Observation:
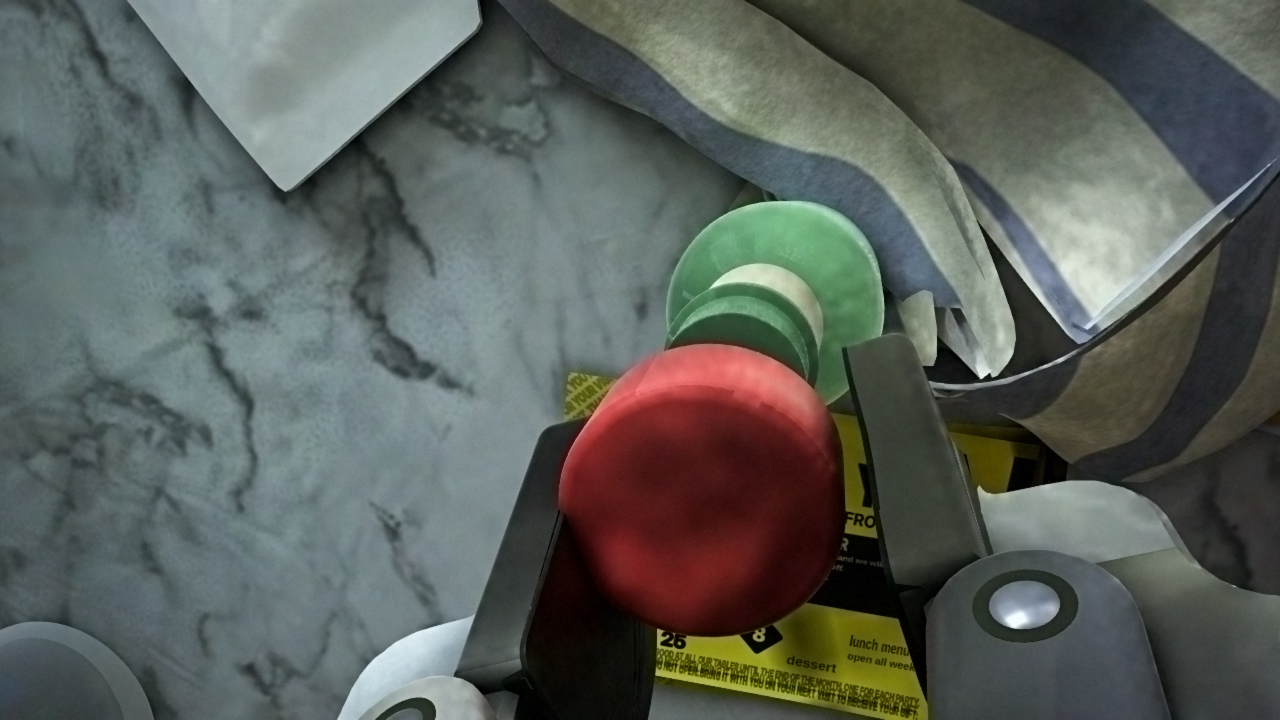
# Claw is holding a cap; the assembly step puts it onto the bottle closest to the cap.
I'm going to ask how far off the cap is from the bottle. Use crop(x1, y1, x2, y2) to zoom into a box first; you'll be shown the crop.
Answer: crop(510, 160, 910, 560)
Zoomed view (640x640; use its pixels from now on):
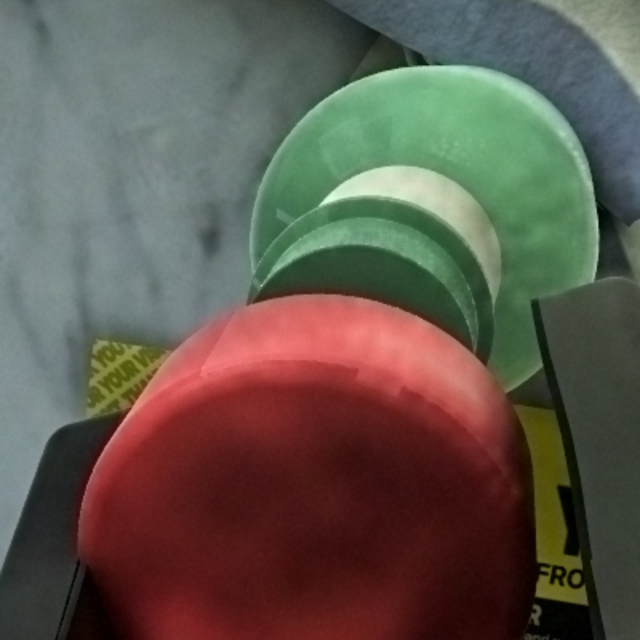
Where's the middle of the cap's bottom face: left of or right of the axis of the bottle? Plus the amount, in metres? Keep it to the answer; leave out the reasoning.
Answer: 0.000 m
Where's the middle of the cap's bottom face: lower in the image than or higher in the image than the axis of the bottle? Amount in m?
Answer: 0.000 m
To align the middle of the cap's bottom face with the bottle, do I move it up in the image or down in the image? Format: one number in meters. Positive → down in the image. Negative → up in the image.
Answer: 0.000
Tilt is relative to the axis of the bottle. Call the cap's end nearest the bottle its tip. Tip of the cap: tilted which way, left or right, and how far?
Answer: 2° to the right
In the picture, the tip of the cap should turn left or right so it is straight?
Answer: left
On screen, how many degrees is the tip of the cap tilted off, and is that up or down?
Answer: 7°, up
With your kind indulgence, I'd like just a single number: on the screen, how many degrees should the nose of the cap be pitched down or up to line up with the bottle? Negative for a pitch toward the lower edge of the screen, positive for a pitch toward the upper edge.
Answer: -7°
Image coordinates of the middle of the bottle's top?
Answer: [353, 363]
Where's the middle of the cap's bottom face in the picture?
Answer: [324, 483]
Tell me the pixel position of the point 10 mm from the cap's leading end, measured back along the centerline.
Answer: [305, 553]
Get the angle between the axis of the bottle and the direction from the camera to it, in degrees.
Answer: 13 degrees
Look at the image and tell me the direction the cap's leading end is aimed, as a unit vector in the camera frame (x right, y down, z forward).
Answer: [0.18, -0.30, 0.94]
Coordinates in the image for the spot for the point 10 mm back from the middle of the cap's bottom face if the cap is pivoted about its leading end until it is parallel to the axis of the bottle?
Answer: [310, 533]
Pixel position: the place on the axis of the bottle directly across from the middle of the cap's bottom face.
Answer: [318, 480]
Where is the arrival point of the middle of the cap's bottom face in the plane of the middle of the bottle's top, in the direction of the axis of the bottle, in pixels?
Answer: [357, 365]
